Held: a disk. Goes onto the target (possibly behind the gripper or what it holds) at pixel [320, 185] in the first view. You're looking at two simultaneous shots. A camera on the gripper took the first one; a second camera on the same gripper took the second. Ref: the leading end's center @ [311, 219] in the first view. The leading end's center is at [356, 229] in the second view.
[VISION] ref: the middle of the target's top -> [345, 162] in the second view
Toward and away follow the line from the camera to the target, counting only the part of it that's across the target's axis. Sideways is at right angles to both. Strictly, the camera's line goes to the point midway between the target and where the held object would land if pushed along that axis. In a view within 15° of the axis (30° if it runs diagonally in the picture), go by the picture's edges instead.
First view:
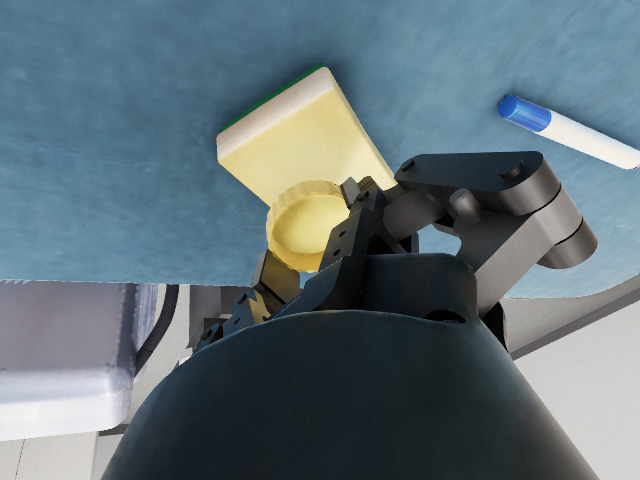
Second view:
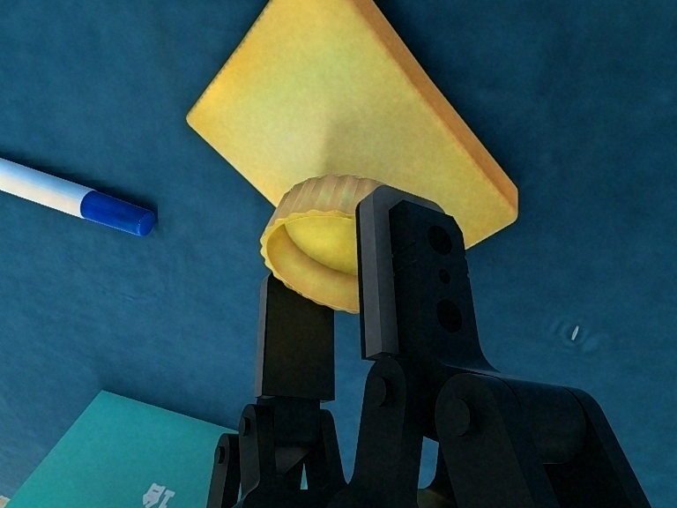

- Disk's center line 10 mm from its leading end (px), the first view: [315, 230]
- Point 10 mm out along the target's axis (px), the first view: [323, 198]
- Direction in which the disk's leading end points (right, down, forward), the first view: [-0.22, -0.58, 0.79]
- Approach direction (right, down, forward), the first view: [-0.18, -0.80, 0.57]
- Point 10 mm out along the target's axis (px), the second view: [336, 175]
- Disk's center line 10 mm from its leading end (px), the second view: [348, 257]
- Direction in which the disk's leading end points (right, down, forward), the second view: [0.23, -0.79, 0.56]
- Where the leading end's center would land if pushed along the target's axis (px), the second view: [379, 181]
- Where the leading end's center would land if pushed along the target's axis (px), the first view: [302, 177]
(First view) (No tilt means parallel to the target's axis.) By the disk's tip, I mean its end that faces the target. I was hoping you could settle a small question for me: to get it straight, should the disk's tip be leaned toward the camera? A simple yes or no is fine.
Yes
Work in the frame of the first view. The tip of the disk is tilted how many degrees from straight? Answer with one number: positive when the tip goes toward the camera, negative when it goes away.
-18°
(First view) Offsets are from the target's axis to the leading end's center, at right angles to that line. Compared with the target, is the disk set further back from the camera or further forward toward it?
Further forward
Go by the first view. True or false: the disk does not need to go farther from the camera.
False
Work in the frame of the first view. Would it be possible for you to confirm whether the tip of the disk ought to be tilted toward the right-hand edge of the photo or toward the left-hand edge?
It ought to be tilted toward the right-hand edge.
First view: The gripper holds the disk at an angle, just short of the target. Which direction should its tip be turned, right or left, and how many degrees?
Right, 5 degrees
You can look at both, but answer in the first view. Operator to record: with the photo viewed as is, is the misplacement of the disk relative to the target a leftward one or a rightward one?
Leftward
